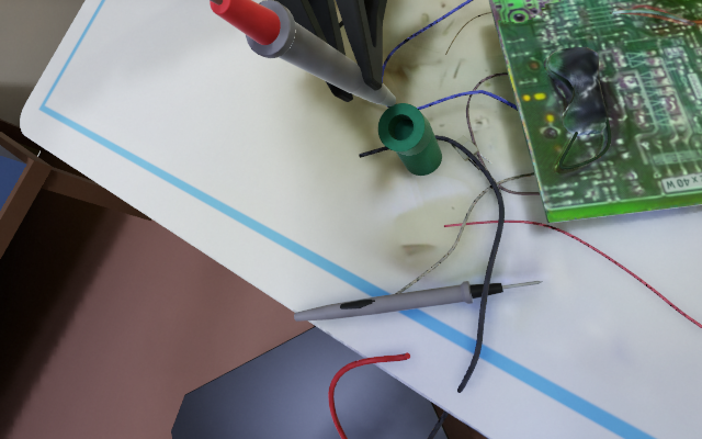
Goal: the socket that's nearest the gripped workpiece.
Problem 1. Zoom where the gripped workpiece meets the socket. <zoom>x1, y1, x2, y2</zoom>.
<zoom>330, 50, 450, 170</zoom>
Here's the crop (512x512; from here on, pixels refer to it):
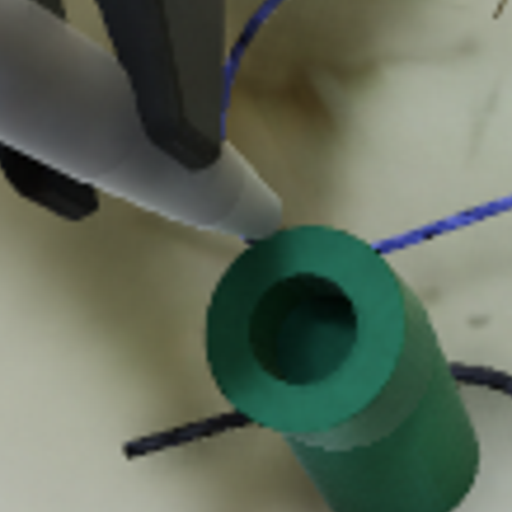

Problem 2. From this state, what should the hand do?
Swing the gripped workpiece's back end 3° up in the image, pivoting on its leading end. Move the gripped workpiece 0.0042 m right and 0.0134 m down in the image. Then push it straight in.
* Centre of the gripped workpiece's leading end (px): (259, 215)
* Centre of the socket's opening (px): (302, 329)
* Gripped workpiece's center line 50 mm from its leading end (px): (124, 135)
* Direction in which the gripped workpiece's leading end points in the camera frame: [0.36, -0.12, 0.93]
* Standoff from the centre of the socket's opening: 0.0060 m
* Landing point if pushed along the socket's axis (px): (271, 225)
